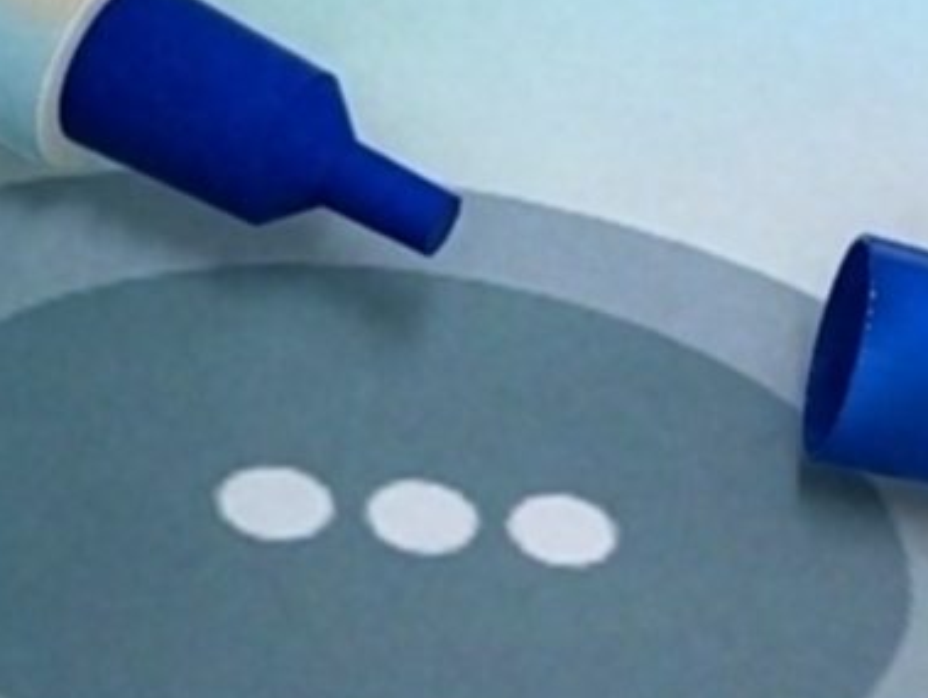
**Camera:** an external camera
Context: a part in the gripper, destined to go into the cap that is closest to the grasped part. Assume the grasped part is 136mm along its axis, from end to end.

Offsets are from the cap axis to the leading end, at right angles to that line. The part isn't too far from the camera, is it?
No, it isn't.
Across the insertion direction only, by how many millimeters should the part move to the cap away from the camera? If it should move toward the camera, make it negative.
+1 mm
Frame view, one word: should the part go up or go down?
down
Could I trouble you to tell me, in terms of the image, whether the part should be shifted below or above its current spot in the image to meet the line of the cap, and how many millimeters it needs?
Below, 2 mm
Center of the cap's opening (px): [835, 346]
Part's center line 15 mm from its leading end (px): [219, 111]
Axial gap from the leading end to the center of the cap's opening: 24 mm
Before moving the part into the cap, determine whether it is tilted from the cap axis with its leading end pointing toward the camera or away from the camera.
Toward
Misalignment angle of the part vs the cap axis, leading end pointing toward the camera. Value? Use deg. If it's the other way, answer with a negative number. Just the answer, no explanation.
18
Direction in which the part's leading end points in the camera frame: [0.89, 0.45, -0.11]
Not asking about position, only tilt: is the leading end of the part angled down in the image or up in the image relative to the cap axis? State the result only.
Down
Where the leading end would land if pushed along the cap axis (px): [846, 322]
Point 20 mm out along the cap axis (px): [509, 269]
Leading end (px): [443, 226]
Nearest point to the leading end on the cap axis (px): [436, 252]
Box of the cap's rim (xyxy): [804, 240, 869, 452]
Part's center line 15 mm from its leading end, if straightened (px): [179, 163]
